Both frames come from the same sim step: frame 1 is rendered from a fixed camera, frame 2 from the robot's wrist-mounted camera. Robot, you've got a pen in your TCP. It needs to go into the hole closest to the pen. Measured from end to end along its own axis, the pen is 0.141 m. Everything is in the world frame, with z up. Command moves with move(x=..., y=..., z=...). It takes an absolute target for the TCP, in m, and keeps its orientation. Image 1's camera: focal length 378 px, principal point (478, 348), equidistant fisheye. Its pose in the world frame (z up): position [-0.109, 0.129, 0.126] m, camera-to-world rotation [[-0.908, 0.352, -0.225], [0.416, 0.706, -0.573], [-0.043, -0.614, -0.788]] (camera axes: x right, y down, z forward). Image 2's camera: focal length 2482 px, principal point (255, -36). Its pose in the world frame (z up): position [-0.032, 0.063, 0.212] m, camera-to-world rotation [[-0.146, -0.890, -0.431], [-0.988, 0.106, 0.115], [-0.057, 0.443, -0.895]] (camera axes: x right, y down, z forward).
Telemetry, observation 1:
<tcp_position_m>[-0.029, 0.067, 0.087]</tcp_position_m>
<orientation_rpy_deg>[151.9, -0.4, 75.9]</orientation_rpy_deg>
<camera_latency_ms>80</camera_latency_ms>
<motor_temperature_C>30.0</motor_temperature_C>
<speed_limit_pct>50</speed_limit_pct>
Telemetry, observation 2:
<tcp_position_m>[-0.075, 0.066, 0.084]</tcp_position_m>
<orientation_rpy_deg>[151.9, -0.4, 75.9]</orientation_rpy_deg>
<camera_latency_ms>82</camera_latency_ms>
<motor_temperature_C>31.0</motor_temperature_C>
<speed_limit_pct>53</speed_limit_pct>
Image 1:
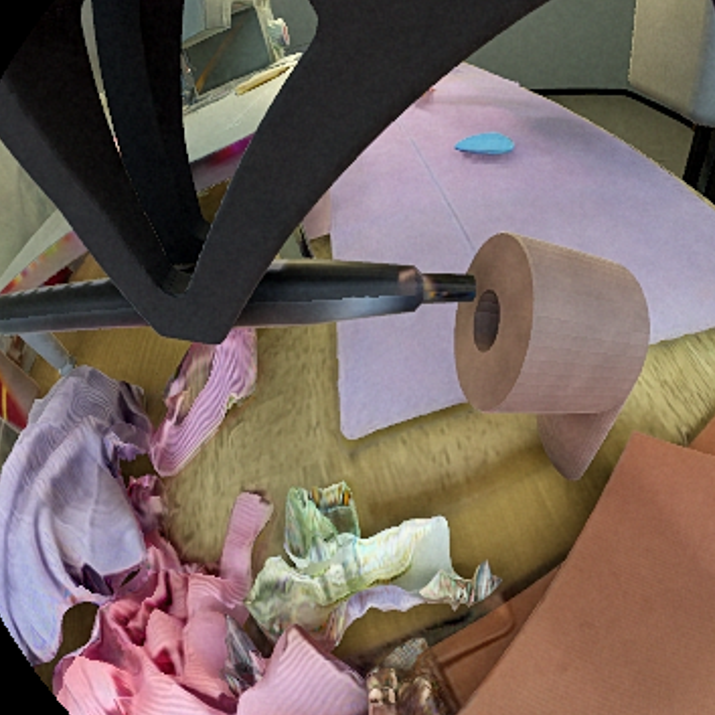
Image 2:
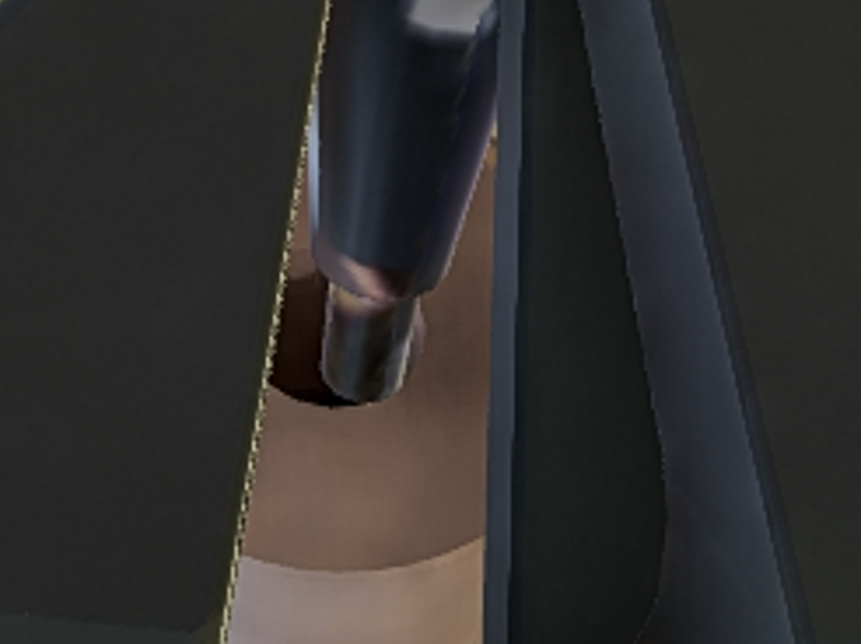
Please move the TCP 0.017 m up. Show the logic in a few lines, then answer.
Now at [-0.075, 0.066, 0.084]
Move by [0.000, 0.000, 0.017]
x: -0.075 + 0.000 = -0.075
y: 0.066 + 0.000 = 0.066
z: 0.084 + 0.017 = 0.101
So: move(x=-0.075, y=0.066, z=0.101)
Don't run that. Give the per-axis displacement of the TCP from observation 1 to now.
[-0.046, -0.001, -0.003]
